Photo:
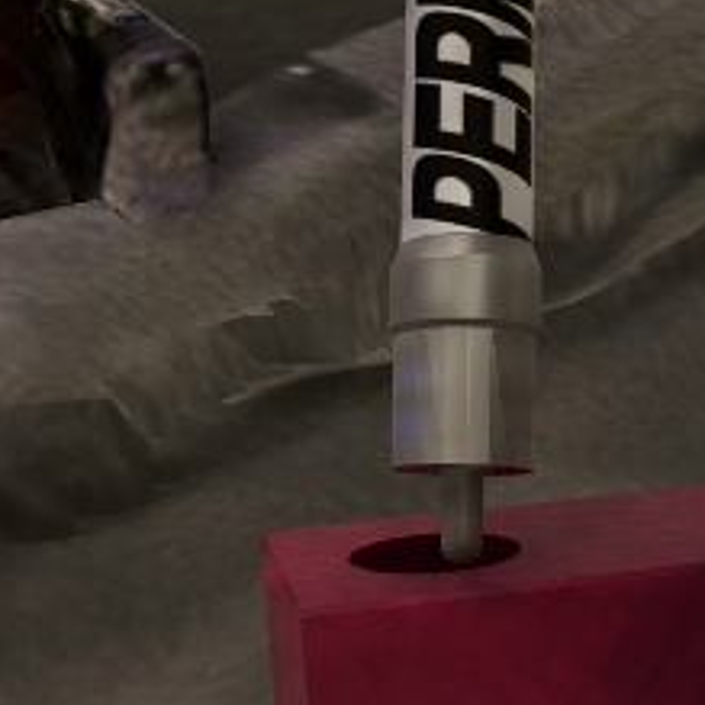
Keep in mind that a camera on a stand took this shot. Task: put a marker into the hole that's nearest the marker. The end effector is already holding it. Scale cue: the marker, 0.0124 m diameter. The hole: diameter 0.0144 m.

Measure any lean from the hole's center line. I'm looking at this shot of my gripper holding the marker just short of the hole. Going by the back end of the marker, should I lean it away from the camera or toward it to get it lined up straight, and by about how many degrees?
Toward the camera, 15.6°
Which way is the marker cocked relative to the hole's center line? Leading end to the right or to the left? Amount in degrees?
left, 5.2°
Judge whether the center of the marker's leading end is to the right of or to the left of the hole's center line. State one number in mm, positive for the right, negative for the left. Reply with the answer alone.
2.1
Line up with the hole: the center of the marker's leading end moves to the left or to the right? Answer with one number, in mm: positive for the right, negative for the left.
-2.1
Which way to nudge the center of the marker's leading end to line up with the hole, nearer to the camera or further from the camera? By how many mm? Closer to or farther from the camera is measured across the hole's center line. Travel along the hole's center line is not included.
further, 4.9 mm
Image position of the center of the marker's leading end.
(461, 564)
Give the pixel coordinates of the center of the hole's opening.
(434, 552)
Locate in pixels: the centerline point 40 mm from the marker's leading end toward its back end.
(468, 83)
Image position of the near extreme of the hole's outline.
(435, 573)
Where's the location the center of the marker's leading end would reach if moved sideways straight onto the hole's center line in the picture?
(434, 552)
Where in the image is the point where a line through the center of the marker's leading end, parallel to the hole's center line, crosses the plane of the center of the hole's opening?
(461, 564)
